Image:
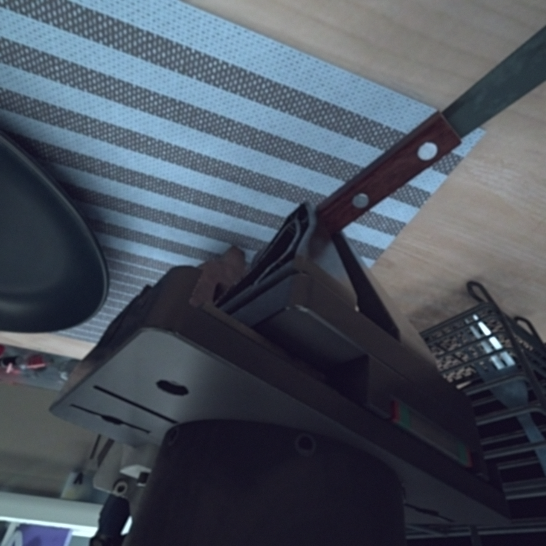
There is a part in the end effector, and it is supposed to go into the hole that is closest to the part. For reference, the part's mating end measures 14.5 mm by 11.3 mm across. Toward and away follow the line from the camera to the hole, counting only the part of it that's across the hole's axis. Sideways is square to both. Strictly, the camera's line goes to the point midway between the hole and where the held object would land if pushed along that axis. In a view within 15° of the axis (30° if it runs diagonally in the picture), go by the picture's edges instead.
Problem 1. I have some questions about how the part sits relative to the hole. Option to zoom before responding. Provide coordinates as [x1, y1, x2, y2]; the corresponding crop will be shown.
[160, 210, 290, 340]
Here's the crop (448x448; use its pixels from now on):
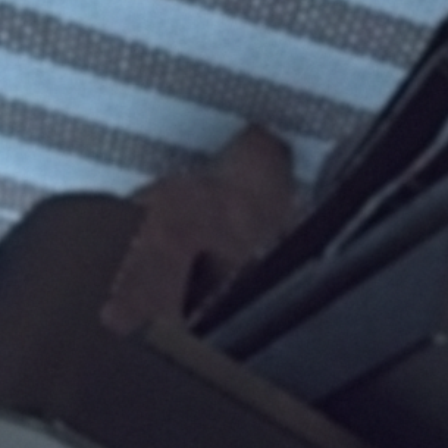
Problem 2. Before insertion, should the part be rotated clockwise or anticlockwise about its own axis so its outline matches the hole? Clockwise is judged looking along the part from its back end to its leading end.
Anticlockwise
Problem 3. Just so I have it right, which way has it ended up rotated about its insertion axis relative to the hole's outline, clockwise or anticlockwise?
Clockwise
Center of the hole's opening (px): x=238, y=309
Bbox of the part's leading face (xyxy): [306, 159, 387, 249]
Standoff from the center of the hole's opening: 33.3 mm
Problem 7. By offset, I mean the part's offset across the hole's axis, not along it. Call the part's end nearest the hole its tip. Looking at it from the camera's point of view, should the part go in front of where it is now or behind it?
behind
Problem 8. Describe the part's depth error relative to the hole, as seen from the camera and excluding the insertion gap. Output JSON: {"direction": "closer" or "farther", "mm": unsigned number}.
{"direction": "closer", "mm": 2.1}
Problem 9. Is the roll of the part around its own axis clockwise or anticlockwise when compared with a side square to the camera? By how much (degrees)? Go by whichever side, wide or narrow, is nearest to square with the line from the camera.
Anticlockwise, 25.3°
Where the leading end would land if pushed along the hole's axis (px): x=223, y=304
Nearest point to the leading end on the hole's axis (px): x=364, y=210
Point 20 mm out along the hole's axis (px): x=310, y=252
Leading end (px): x=348, y=204
